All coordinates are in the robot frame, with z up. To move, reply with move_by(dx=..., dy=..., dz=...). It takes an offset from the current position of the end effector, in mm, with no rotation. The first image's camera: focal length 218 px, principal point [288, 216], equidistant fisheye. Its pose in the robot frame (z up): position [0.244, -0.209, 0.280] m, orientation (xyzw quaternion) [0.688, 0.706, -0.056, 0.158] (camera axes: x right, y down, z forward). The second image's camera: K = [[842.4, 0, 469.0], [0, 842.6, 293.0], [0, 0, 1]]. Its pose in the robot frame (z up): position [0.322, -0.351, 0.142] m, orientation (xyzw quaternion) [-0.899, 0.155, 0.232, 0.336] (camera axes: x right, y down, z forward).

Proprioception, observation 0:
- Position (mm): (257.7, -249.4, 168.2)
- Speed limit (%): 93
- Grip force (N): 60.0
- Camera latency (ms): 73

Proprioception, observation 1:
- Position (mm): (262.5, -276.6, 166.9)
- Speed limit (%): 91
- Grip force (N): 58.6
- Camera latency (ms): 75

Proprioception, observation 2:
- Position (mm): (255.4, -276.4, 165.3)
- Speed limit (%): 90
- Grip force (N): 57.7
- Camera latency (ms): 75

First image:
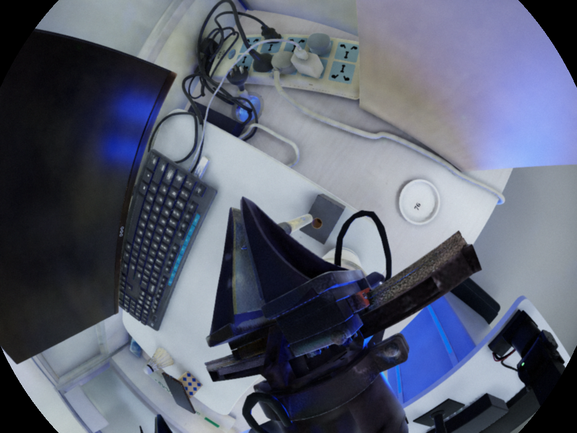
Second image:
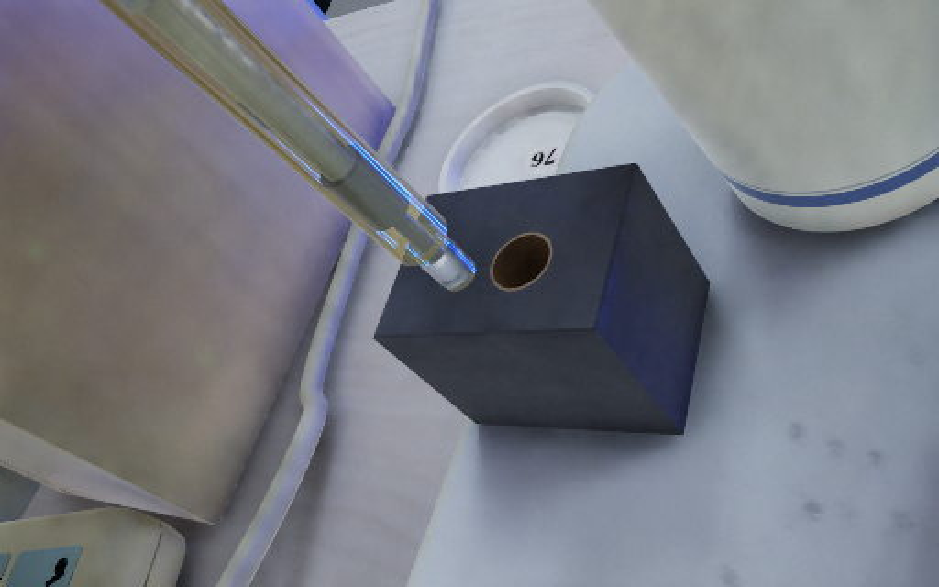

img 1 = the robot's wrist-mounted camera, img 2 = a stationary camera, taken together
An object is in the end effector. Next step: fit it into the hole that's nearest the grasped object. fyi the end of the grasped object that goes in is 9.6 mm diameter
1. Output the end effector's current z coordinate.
165.3
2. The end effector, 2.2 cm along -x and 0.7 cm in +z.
move_by(dx=-22.0, dy=0.0, dz=7.0)
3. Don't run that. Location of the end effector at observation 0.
(257.7, -249.4, 168.2)
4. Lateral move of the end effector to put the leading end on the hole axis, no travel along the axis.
move_by(dx=7.7, dy=5.2, dz=0.0)
